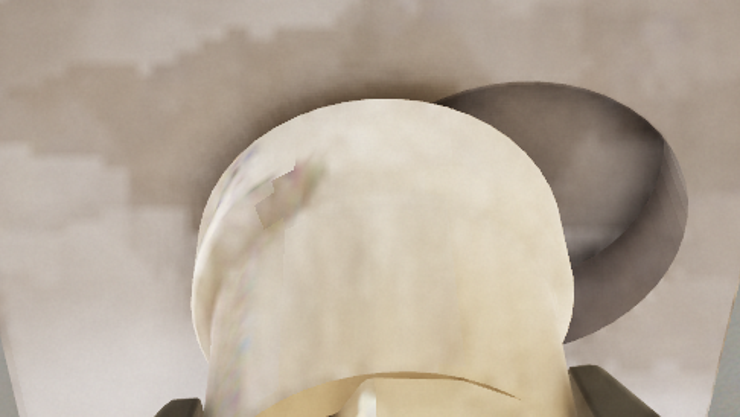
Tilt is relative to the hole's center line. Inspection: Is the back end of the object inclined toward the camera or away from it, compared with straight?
The back end is inclined 2° toward the camera.

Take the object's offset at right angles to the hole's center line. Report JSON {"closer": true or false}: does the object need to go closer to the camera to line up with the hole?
{"closer": false}

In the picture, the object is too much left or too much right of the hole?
Too much left
